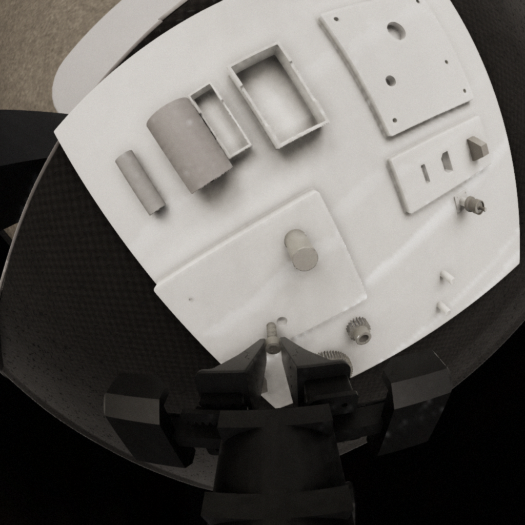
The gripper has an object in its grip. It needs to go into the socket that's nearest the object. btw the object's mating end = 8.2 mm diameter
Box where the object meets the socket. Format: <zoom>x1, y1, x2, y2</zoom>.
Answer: <zoom>220, 270, 320, 370</zoom>
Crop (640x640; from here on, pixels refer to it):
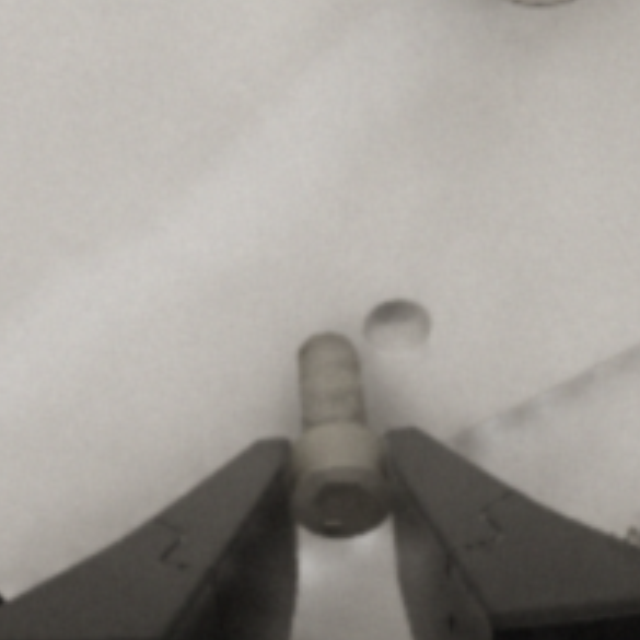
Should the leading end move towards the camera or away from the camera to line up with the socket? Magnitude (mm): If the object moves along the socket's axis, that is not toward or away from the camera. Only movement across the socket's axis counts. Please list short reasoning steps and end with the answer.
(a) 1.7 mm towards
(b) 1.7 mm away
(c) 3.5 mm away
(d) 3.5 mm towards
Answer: Leading end at [327, 355], socket at [397, 328]
Gap along the axis ≈ 1.5 mm
Pushed straight in, it lands at [327, 349]
Its miss has a component of 10.0 px away from the camera
Scale that way ≈ 5.86 px/mm
Offset = 10.0 / 5.86 = 1.7 mm
=> a
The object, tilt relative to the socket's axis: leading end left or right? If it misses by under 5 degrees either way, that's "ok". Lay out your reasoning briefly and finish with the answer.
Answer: Leading end at [327, 355]
20 mm back along its center line: [337, 456]
If it were straight, that would be at [340, 454]
The difference has a component of 2.5 px left
At about 8.11 px/mm, that's 2.5 / 8.11 = 0.3 mm
Its rear end leans asin(0.3 / 20) = 1° that way, so its leading end points right
=> ok
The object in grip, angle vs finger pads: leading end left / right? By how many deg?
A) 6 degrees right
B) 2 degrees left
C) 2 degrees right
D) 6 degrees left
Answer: B
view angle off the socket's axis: 38 degrees
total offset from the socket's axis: 9.9 mm
